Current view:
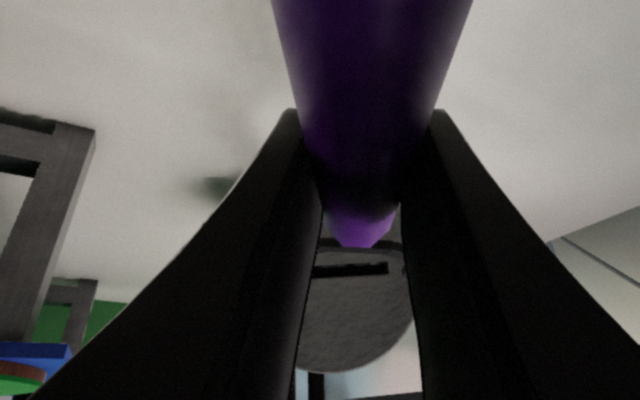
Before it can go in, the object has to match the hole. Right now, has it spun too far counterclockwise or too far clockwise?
clockwise
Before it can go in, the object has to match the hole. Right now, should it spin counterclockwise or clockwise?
counterclockwise
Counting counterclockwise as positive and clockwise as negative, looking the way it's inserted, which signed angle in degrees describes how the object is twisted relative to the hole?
-6°
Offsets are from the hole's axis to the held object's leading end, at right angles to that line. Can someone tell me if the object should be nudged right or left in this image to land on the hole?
It should be nudged left.
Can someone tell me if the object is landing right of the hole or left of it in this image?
It's landing right of it.
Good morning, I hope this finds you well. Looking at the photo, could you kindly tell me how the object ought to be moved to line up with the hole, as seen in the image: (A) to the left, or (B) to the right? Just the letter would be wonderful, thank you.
A
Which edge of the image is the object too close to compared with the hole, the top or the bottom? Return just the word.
bottom
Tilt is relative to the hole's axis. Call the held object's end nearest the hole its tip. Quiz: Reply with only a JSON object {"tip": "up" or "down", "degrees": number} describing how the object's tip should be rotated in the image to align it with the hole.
{"tip": "up", "degrees": 4}
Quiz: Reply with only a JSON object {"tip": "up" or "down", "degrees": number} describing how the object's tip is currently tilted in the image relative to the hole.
{"tip": "down", "degrees": 4}
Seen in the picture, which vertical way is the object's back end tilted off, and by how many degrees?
Up, 4°
